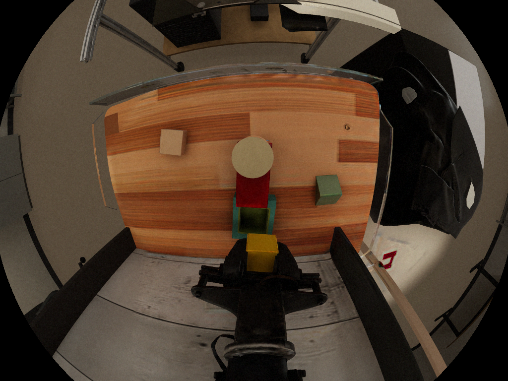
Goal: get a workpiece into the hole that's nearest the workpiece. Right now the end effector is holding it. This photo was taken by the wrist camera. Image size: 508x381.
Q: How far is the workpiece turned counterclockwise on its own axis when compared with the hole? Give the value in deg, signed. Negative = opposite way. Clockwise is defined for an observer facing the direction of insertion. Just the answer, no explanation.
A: 1
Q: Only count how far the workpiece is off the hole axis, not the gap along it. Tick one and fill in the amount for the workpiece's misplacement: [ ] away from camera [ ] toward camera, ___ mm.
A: Away from camera, 10.6 mm
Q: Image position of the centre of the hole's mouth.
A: (253, 221)
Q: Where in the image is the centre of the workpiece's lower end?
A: (260, 245)
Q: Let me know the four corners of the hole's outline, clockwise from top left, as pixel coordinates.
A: (240, 206), (269, 209), (266, 234), (239, 231)
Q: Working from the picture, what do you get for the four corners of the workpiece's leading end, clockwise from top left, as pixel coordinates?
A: (247, 232), (276, 234), (272, 256), (246, 255)
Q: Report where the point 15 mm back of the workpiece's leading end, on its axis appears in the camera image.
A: (260, 254)
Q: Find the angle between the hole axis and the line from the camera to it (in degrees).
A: 28
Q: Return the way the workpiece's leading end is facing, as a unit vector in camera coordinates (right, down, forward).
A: [0.02, -0.32, 0.95]
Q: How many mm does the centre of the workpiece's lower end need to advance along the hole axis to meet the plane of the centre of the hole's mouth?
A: Can't tell exactly at this size: roughly 18 to 41 mm. A closer look would help.
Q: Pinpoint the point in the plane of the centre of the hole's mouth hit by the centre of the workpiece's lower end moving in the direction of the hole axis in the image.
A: (260, 228)
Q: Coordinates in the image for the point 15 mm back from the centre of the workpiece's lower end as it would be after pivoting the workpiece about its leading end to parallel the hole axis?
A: (260, 254)
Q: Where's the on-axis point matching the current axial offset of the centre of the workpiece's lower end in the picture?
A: (252, 236)
